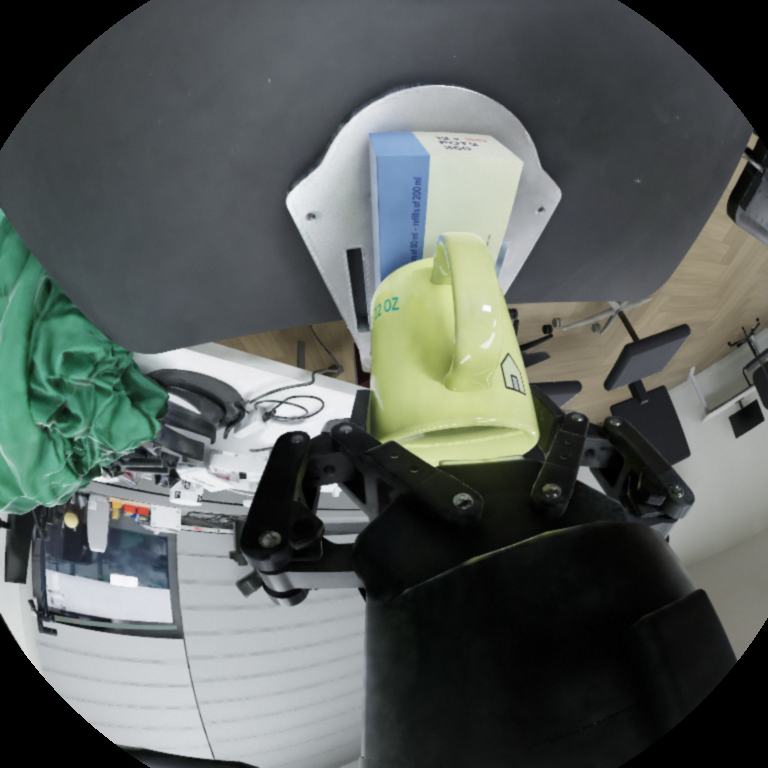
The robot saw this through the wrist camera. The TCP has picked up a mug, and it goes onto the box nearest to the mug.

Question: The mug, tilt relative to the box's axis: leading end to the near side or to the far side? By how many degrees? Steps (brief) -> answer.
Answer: If it were straight, the mug would be seen about 50° from end-on
It's seen about 47° from end-on
Its tail end leans 50 - 47 = 3° to the near side, so its leading end points to the far side
So: 3 degrees to the far side
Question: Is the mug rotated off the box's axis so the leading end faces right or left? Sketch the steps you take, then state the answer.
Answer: Leading end at [437, 308]
50 mm back along its center line: [447, 375]
If it were straight, that would be at [457, 375]
The difference has a component of 10.1 px left
At about 1.79 px/mm, that's 10.1 / 1.79 = 5.6 mm
Its tail end leans asin(5.6 / 50) = 6° that way, so its leading end points right
So: right
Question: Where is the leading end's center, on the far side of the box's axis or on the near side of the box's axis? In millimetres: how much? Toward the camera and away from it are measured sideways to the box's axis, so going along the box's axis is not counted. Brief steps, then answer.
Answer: Leading end at [437, 308], box at [435, 303]
Gap along the axis ≈ 8.0 mm
Pushed straight on, it lands at [435, 299]
Its miss has a component of 3.6 px to the near side
Scale that way ≈ 0.99 px/mm
Offset = 3.6 / 0.99 = 3.6 mm
So: 3.6 mm to the near side
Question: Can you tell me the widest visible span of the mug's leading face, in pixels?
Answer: 132
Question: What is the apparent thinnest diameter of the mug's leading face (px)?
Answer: 91
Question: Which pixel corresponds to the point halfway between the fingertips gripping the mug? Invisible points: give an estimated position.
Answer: [446, 394]
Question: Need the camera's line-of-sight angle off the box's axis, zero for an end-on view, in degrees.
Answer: 49
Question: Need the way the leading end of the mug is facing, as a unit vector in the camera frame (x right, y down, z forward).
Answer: [0.00, -0.87, 0.49]
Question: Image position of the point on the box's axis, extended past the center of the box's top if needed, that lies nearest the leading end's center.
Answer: [437, 312]
